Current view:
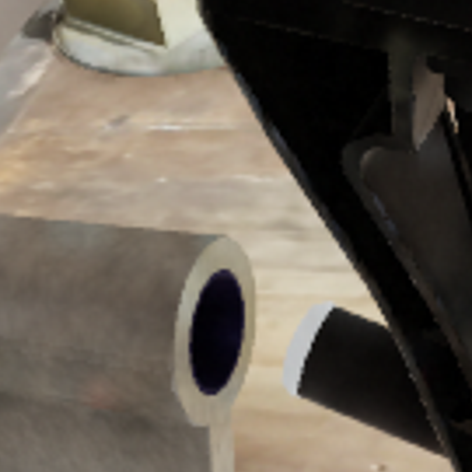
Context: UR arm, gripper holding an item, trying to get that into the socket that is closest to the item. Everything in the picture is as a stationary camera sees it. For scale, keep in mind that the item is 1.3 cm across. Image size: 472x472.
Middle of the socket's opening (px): (218, 333)
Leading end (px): (293, 341)
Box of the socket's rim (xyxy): [191, 275, 242, 389]
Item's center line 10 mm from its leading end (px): (363, 370)
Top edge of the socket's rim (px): (226, 274)
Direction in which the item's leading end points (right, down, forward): [-0.89, -0.40, 0.21]
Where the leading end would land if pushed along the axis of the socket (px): (216, 331)
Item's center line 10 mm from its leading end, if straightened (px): (366, 351)
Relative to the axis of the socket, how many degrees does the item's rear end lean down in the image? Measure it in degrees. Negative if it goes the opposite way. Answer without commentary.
14.1
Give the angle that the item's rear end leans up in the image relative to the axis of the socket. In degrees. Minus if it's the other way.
-14.1
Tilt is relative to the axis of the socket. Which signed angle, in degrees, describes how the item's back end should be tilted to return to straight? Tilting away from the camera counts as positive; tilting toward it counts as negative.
-9.1°
